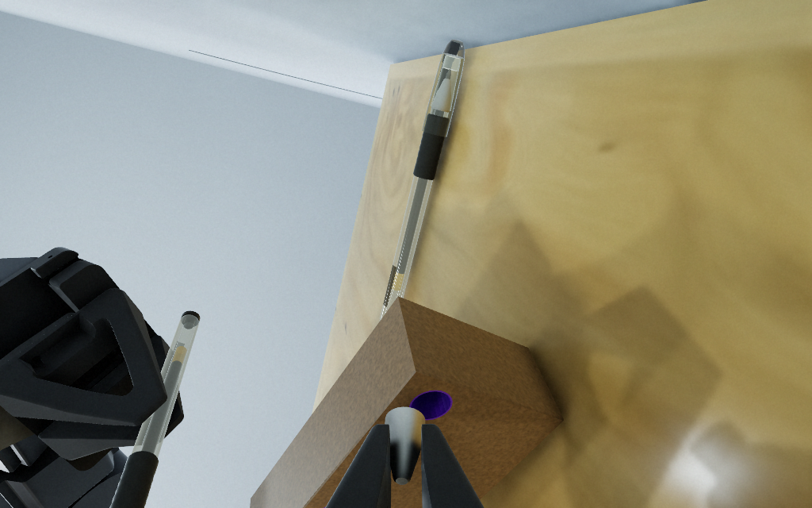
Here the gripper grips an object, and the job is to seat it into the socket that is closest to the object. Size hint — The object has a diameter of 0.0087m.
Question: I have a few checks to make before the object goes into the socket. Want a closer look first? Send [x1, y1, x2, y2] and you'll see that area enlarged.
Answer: [320, 318, 510, 508]
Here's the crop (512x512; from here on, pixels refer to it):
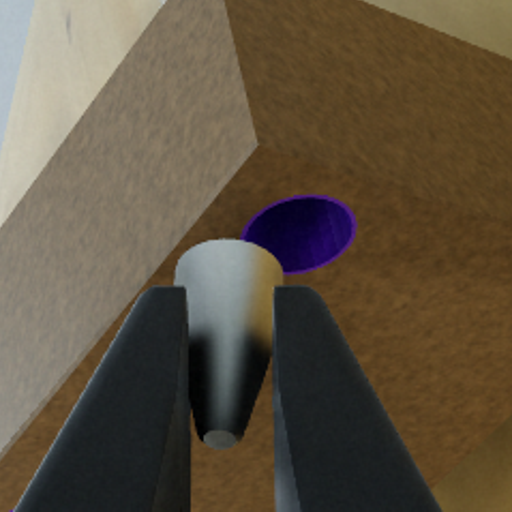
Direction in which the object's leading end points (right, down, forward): [0.05, -0.55, 0.83]

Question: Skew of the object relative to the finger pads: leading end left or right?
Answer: Right

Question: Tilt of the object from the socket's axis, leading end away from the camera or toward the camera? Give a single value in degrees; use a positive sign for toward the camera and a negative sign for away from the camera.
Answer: -3

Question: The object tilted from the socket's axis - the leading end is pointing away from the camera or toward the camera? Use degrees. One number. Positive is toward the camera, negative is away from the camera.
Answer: -3
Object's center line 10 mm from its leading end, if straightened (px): (250, 384)
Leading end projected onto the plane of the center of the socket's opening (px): (220, 228)
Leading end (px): (229, 275)
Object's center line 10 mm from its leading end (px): (223, 384)

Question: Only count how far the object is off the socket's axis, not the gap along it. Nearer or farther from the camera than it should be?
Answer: nearer

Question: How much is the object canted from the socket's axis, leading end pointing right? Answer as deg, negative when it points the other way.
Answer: 11

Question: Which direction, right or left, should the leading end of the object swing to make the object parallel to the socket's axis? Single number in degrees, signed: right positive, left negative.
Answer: -11
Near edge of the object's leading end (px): (220, 239)
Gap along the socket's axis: 4.8 mm
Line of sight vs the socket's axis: 52°
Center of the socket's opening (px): (298, 235)
